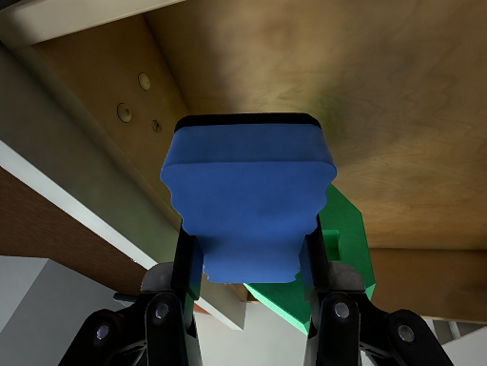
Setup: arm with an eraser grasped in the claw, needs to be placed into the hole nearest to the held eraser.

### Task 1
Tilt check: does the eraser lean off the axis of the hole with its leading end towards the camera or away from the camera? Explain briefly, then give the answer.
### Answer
If it were straight, the eraser would be seen about 26° from end-on
It's seen about 20° from end-on
Its tail end leans 26 - 20 = 6° towards the camera, so its leading end points away from the camera
=> Away
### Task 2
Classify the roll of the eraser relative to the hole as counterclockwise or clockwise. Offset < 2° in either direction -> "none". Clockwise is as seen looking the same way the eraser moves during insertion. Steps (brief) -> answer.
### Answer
Across its leading end, its midline runs from [216, 265] to [287, 265]
Matched to the hole, that would run from [217, 261] to [287, 269]
So it's rolled about 6° counterclockwise
=> Counterclockwise
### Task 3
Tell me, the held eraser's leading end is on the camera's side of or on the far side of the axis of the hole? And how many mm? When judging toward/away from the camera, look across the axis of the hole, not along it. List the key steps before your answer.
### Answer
Leading end at [251, 265], hole at [301, 245]
Gap along the axis ≈ 25.0 mm
Pushed straight in, it lands at [260, 279]
Its miss has a component of 15.6 px towards the camera
Scale that way ≈ 1.34 px/mm
Offset = 15.6 / 1.34 = 11.6 mm
=> Camera's side, 11.6 mm
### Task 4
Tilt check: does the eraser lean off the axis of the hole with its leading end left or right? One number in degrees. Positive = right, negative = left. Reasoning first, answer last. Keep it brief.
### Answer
Leading end at [251, 265]
50 mm back along its center line: [250, 227]
If it were straight, that would be at [225, 226]
The difference has a component of 22.8 px right
At about 2.06 px/mm, that's 22.8 / 2.06 = 11.1 mm
Its tail end leans asin(11.1 / 50) = 13° that way, so its leading end points left
=> -13
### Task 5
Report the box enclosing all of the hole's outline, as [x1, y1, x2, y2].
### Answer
[264, 229, 342, 260]
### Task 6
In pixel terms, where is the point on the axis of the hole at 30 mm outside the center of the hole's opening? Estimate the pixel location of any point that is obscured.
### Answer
[296, 224]
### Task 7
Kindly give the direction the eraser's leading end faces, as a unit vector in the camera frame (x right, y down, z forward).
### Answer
[0.04, 0.63, 0.78]
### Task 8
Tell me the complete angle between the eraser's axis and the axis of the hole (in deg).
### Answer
14°
